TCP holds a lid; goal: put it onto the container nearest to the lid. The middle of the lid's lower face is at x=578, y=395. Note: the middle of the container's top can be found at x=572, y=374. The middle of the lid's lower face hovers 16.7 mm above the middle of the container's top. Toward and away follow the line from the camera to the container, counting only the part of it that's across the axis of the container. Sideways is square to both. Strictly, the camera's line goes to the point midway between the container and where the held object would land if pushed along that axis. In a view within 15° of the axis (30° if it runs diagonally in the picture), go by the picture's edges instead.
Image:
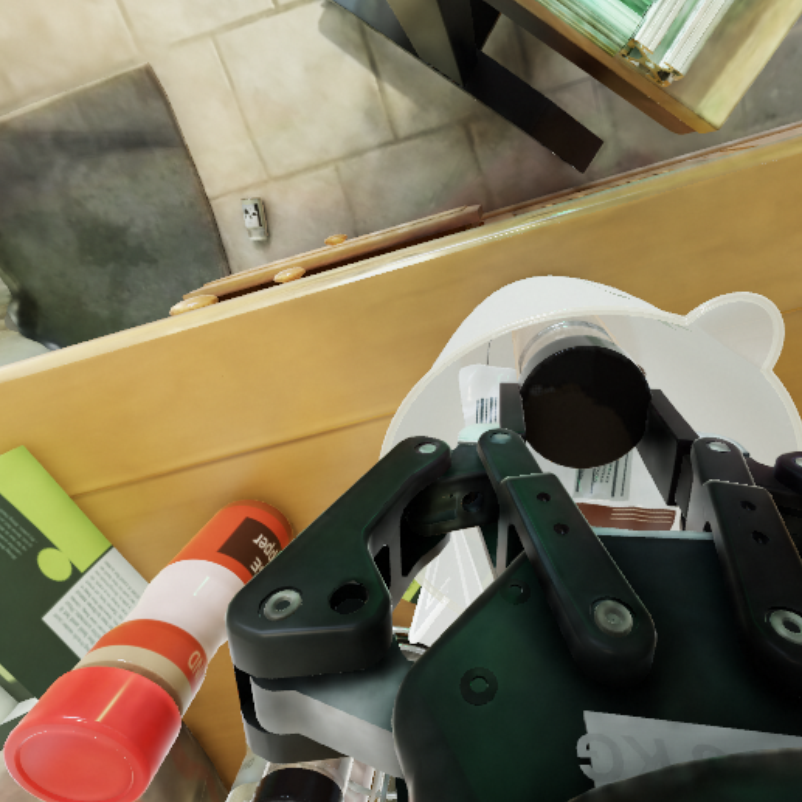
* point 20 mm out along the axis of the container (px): x=581, y=397
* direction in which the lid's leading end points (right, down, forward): [0.02, -0.28, 0.96]
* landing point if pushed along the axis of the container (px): x=571, y=376

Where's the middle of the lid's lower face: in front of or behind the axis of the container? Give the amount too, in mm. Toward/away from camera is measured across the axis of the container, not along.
0 mm

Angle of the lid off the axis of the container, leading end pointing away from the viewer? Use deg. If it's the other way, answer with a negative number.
1
